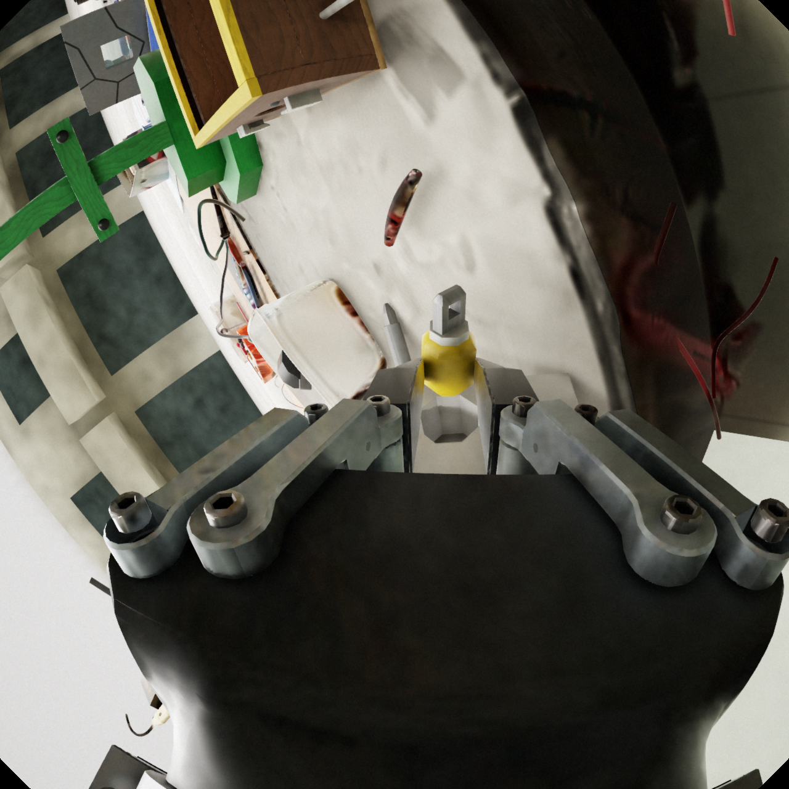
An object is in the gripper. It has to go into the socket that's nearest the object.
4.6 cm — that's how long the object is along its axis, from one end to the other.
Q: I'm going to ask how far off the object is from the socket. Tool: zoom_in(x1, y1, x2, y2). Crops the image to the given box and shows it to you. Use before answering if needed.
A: zoom_in(300, 270, 540, 510)
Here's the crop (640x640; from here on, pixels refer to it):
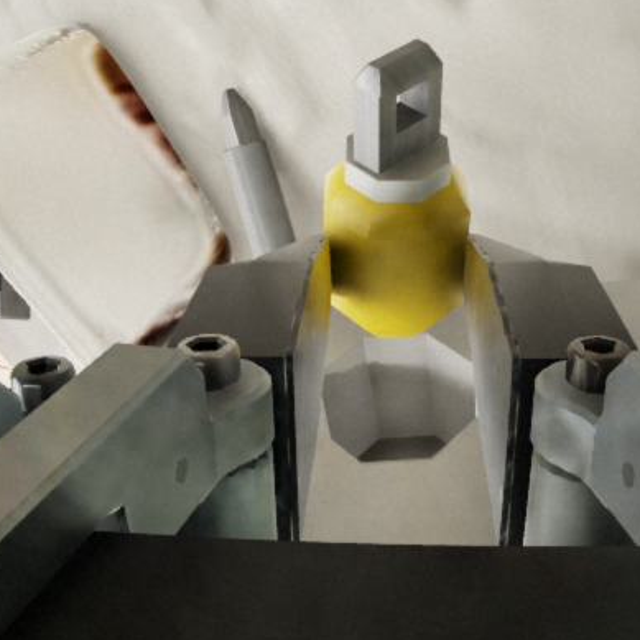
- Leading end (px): [393, 315]
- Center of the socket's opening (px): [395, 394]
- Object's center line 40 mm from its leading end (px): [398, 95]
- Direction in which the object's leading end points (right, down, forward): [0.08, 0.69, 0.72]
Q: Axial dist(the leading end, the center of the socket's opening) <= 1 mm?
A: No
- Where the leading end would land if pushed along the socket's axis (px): [398, 355]
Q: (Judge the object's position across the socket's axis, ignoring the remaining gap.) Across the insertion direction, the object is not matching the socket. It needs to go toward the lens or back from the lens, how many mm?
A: Toward the lens, 8 mm.
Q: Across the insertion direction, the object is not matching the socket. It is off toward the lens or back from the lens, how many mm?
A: Back from the lens, 8 mm.
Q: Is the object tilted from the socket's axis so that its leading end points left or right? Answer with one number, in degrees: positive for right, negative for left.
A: -7
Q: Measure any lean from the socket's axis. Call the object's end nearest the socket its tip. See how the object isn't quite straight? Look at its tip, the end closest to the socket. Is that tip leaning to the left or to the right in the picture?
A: Left
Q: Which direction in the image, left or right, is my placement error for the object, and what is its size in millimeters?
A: Right, 1 mm
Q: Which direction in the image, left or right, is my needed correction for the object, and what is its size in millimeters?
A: Left, 1 mm
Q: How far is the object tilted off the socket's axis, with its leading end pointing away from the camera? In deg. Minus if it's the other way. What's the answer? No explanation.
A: 0
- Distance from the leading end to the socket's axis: 8 mm
